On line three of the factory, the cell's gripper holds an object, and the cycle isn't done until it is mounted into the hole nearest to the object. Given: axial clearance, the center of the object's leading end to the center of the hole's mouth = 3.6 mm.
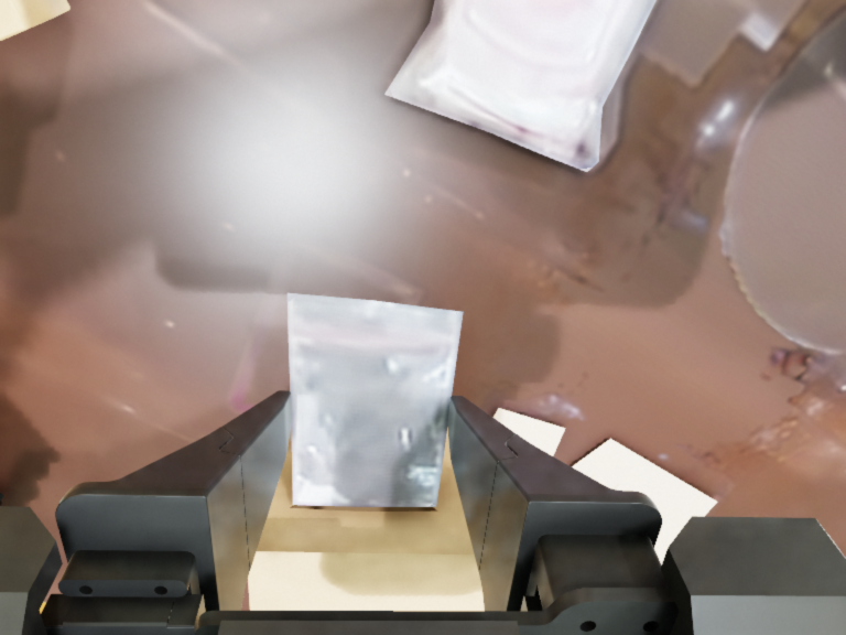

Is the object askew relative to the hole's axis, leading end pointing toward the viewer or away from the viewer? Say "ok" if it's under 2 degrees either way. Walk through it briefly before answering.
Leading end at [365, 506]
50 mm back along its center line: [368, 382]
If it were straight, that would be at [371, 382]
The difference has a component of 0.2 px toward the viewer
At about 1.92 px/mm, that's 0.2 / 1.92 = 0.1 mm
Its rear end leans asin(0.1 / 50) = 0° that way
Answer: ok

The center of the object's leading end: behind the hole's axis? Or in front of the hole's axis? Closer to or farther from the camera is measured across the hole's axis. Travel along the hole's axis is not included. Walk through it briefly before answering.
Leading end at [365, 506], hole at [364, 507]
Gap along the axis ≈ 3.6 mm
Pushed straight in, it lands at [364, 514]
Its miss has a component of 6.7 px toward the viewer
Scale that way ≈ 2.19 px/mm
Offset = 6.7 / 2.19 = 3.1 mm
Answer: in front

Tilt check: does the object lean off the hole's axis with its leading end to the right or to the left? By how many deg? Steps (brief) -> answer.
Leading end at [365, 506]
50 mm back along its center line: [368, 382]
If it were straight, that would be at [371, 382]
The difference has a component of 3.2 px to the left
At about 3.37 px/mm, that's 3.2 / 3.37 = 0.9 mm
Its rear end leans asin(0.9 / 50) = 1° that way, so its leading end points to the right
Answer: right, 1 degree
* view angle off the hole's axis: 45 degrees
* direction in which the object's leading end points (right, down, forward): [-0.06, 0.87, 0.49]
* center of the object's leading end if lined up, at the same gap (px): [364, 499]
